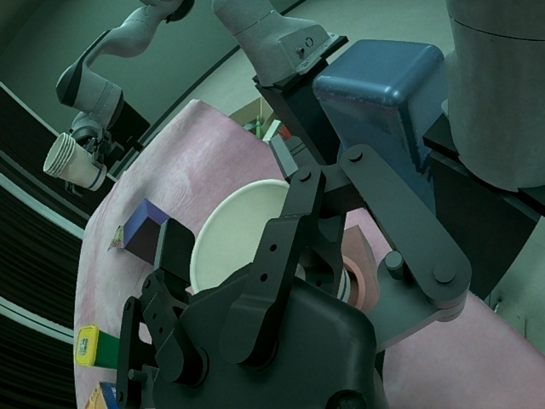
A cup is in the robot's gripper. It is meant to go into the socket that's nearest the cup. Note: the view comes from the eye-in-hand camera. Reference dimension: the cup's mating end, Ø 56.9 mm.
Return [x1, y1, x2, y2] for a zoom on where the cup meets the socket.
[210, 199, 420, 409]
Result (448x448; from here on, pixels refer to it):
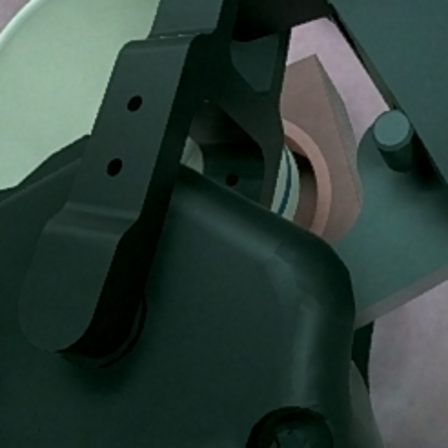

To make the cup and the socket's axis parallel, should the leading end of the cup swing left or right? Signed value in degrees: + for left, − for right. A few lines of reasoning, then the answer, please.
Leading end at x=226, y=195
50 mm back along its center line: x=145, y=144
If it were straight, that would be at x=150, y=145
The difference has a component of 4.2 px left
At about 3.36 px/mm, that's 4.2 / 3.36 = 1.2 mm
Its back end leans asin(1.2 / 50) = 1° that way, so its leading end points right
So: 1

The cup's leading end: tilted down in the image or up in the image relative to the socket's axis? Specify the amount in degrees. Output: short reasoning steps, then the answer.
Leading end at x=226, y=195
50 mm back along its center line: x=145, y=144
If it were straight, that would be at x=150, y=145
The difference has a component of 1.9 px up in the image
At about 3.43 px/mm, that's 1.9 / 3.43 = 0.6 mm
Its back end leans asin(0.6 / 50) = 1° that way, so its leading end points down in the image
So: 1° down

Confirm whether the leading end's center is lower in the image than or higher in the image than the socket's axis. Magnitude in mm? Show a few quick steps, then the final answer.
Leading end at x=226, y=195, socket at x=238, y=200
Gap along the axis ≈ 14.6 mm
Pushed straight in, it lands at x=242, y=205
Its miss has a component of 5.8 px down in the image
Scale that way ≈ 2.62 px/mm
Offset = 5.8 / 2.62 = 2.2 mm
So: 2.2 mm lower

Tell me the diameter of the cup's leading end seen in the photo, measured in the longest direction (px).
154

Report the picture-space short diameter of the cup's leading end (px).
132

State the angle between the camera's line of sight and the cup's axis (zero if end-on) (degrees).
30
